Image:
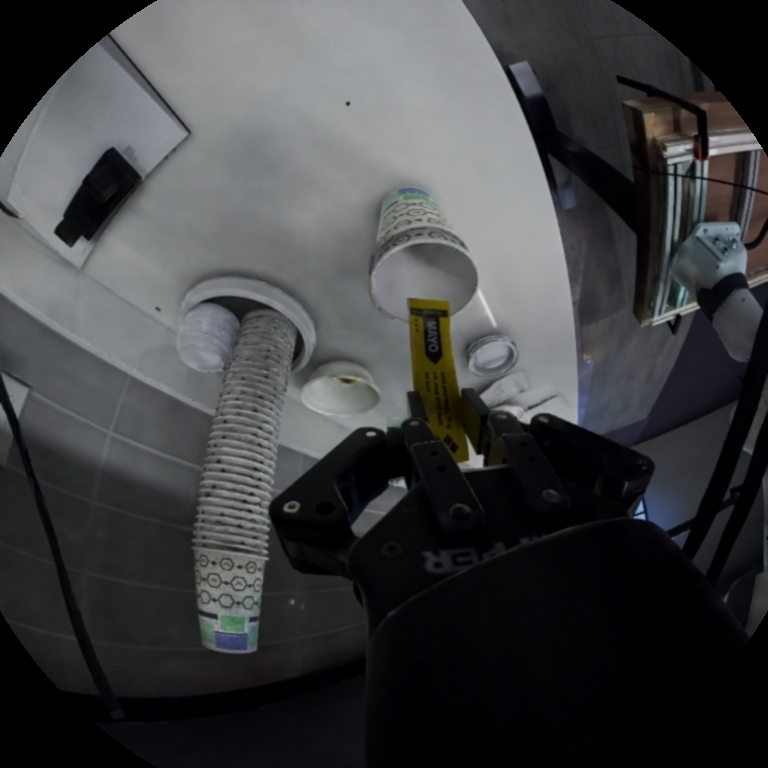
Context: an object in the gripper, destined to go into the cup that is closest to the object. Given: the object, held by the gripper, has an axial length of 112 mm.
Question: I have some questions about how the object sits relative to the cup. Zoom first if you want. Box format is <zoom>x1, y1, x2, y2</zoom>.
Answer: <zoom>240, 120, 560, 440</zoom>
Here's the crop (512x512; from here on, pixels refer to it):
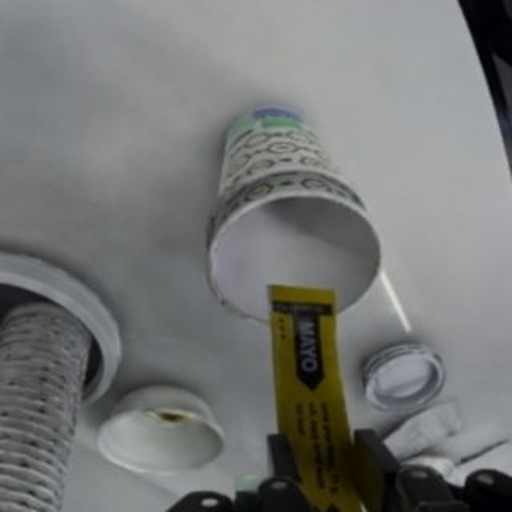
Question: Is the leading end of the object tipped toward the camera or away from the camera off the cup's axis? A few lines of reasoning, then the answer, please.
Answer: Leading end at (300, 286)
50 mm back along its center line: (313, 391)
If it were straight, that would be at (317, 380)
The difference has a component of 11.2 px away from the camera
At about 1.54 px/mm, that's 11.2 / 1.54 = 7.3 mm
Its back end leans asin(7.3 / 50) = 8° that way, so its leading end points toward the camera
So: toward
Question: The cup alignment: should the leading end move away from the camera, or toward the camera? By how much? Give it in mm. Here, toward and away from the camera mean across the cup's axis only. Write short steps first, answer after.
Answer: Leading end at (300, 286), cup at (296, 267)
Gap along the axis ≈ 31.7 mm
Pushed straight in, it lands at (291, 241)
Its miss has a component of 26.3 px toward the camera
Scale that way ≈ 1.57 px/mm
Offset = 26.3 / 1.57 = 16.8 mm
So: away, 16.8 mm
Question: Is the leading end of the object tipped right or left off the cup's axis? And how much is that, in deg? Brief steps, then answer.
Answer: Leading end at (300, 286)
50 mm back along its center line: (313, 391)
If it were straight, that would be at (317, 380)
The difference has a component of 5.9 px left
At about 2.68 px/mm, that's 5.9 / 2.68 = 2.2 mm
Its back end leans asin(2.2 / 50) = 3° that way, so its leading end points right
So: right, 3°
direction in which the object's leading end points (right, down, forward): [-0.03, -0.92, 0.39]
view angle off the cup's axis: 41°
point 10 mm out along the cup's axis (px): (299, 280)
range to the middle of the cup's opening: 24.8 cm
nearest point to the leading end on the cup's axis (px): (305, 312)
